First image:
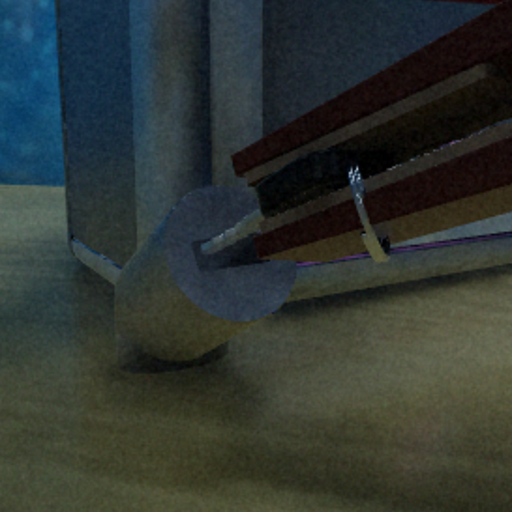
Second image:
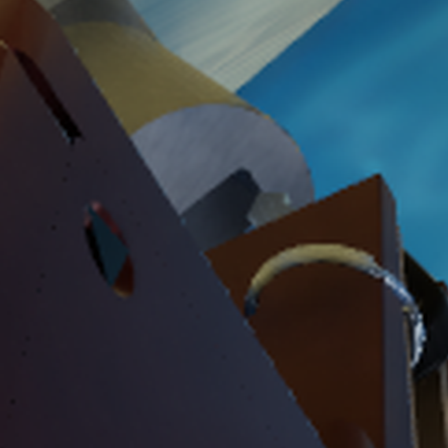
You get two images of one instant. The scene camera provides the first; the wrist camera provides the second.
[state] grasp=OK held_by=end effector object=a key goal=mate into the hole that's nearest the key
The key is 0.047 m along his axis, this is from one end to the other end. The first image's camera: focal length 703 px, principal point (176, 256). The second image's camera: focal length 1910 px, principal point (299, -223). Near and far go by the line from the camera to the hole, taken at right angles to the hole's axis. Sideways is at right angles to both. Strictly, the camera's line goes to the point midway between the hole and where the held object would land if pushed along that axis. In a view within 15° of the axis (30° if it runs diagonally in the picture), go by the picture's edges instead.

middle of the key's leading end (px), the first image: (203, 251)
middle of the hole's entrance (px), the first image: (232, 251)
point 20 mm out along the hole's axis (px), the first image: (277, 213)
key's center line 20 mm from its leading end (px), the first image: (267, 217)
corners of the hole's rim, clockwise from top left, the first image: (190, 241), (264, 231), (273, 261), (199, 272)
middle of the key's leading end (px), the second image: (262, 197)
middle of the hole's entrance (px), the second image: (197, 233)
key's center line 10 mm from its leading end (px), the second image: (283, 234)
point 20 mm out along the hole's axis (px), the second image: (274, 299)
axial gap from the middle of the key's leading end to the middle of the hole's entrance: 2.6 mm
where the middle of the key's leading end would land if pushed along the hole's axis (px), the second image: (252, 190)
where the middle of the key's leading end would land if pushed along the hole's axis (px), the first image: (198, 256)
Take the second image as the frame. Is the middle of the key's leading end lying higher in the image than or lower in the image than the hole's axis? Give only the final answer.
higher
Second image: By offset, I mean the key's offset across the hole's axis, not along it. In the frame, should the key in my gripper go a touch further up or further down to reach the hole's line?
down
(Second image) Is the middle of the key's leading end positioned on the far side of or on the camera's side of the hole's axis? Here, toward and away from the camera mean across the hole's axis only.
far side
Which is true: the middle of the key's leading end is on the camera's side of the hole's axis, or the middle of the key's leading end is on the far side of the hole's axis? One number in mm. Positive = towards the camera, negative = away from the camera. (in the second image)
-2.3
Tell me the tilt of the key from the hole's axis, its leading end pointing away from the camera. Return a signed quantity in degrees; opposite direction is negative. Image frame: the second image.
+7
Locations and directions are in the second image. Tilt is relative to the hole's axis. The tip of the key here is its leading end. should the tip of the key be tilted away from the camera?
no
